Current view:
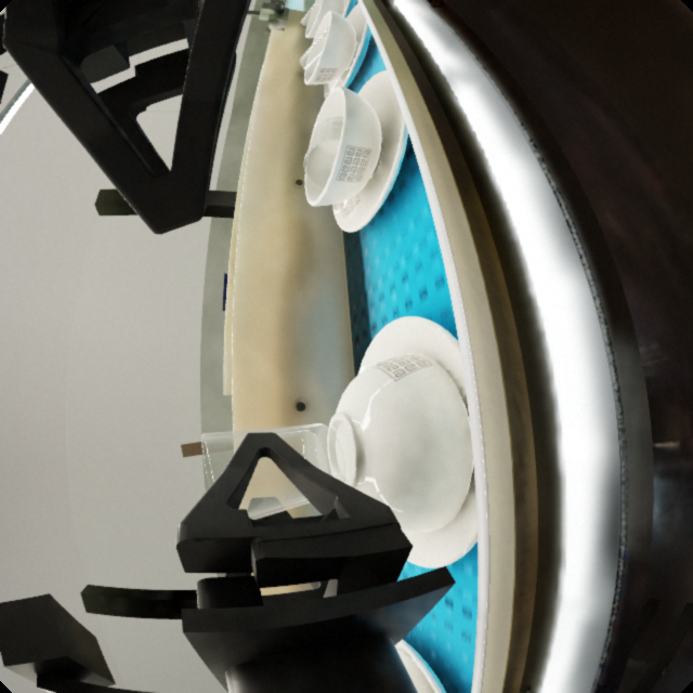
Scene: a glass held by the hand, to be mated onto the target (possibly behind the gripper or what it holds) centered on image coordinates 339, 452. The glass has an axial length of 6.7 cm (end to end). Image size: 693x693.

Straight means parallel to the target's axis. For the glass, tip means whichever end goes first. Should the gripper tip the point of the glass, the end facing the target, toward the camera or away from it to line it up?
Toward the camera
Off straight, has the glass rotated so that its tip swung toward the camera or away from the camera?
Away from the camera
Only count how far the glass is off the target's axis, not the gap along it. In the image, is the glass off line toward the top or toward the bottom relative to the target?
Toward the bottom
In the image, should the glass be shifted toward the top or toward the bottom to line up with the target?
Toward the top
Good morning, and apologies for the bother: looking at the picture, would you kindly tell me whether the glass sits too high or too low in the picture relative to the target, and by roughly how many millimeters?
Too low, by 3 mm
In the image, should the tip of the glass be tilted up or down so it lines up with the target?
down
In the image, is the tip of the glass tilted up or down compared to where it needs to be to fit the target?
up
